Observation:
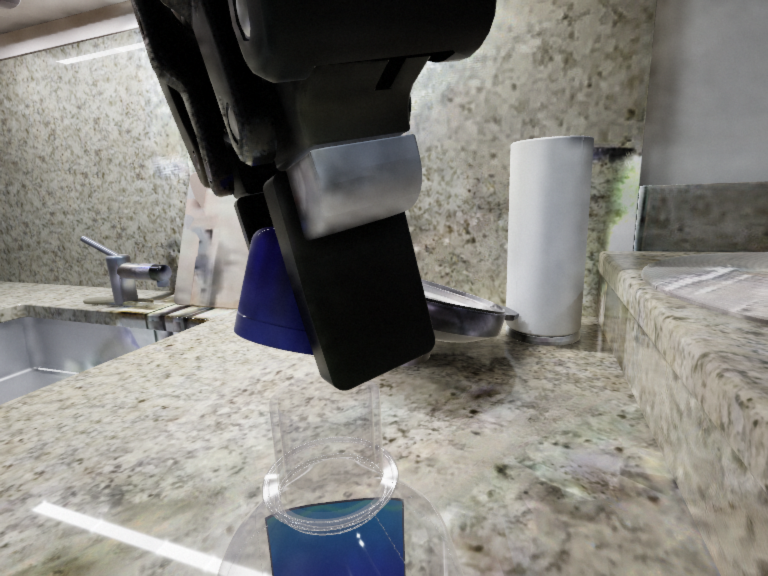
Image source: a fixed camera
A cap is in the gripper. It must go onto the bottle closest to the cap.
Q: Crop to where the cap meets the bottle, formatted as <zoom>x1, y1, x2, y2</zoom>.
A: <zoom>150, 230, 410, 490</zoom>
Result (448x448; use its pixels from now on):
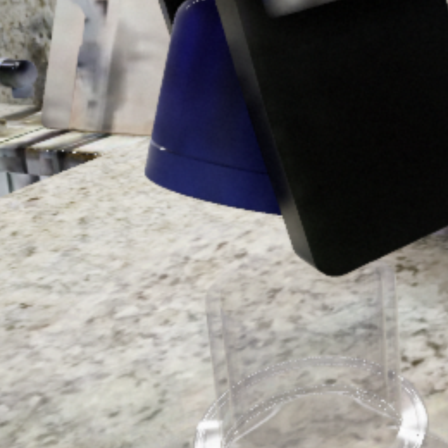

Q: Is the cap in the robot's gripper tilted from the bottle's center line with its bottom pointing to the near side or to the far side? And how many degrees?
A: 10° to the near side

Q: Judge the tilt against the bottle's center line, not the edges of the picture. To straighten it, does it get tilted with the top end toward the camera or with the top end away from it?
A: Top toward

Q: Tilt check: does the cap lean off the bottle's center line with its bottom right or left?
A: left

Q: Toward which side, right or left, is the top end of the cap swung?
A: right

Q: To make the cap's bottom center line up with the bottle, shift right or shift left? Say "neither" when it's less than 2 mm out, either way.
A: right

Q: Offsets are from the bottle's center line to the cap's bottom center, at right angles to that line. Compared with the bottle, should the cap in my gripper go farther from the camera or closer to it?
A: It should go farther from the camera.

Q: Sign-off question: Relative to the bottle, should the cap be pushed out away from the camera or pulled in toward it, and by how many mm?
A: Out away from the camera, 2.9 mm
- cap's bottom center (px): (275, 191)
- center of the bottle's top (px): (302, 286)
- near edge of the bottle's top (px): (307, 337)
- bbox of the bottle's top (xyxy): [204, 246, 396, 339]
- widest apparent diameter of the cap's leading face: 257 px
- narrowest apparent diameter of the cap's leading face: 41 px
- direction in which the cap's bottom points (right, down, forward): [-0.18, 0.98, 0.00]

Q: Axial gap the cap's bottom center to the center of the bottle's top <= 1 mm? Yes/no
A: no
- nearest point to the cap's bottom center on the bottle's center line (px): (294, 182)
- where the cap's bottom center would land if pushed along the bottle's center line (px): (284, 299)
